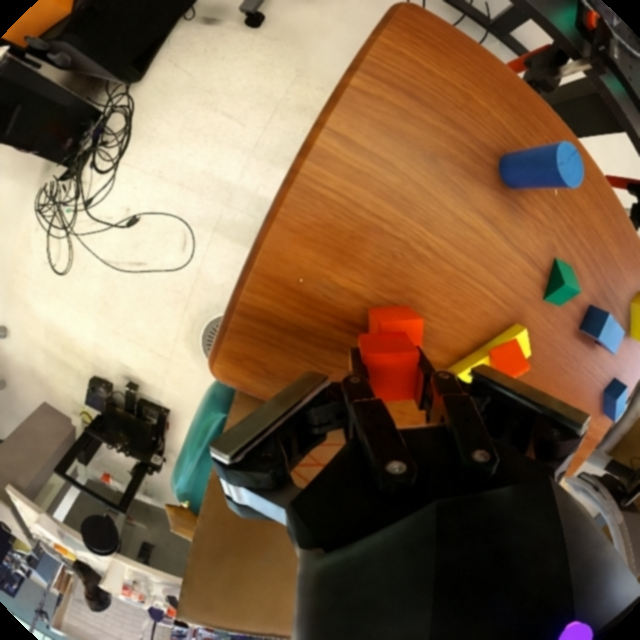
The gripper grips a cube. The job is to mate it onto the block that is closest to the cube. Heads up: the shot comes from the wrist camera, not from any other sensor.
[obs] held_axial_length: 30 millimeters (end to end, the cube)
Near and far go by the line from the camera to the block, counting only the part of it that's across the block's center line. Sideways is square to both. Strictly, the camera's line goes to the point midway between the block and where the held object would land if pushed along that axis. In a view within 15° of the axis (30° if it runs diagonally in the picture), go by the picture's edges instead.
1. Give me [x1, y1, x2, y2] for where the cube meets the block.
[300, 290, 470, 460]
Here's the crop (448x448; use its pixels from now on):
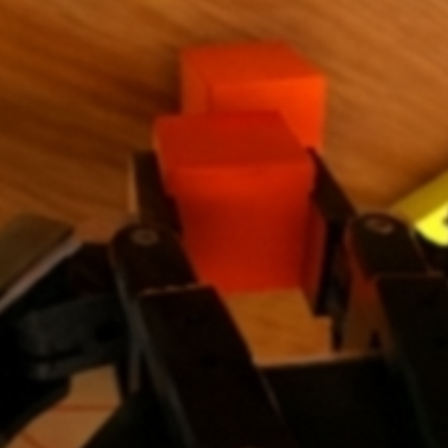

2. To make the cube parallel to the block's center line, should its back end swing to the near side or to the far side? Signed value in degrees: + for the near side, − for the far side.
-5

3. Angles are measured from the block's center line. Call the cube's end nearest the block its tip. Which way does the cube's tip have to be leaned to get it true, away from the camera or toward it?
Toward

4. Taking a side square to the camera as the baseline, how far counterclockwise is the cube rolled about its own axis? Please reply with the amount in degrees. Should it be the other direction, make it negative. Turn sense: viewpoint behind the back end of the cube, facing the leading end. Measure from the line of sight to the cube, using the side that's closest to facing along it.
-19

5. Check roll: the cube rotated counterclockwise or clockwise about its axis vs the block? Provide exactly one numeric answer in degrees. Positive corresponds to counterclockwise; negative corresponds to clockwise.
0

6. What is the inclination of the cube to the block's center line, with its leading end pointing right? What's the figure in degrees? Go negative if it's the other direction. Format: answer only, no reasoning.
4

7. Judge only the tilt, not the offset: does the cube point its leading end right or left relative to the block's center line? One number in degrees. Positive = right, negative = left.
4
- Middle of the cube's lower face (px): [216, 170]
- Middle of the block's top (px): [267, 140]
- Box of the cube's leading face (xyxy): [152, 108, 280, 228]
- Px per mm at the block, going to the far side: 3.6
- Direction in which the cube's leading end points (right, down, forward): [0.04, -0.30, 0.95]
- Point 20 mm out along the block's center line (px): [297, 177]
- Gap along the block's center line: 3 mm
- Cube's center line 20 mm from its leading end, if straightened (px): [241, 212]
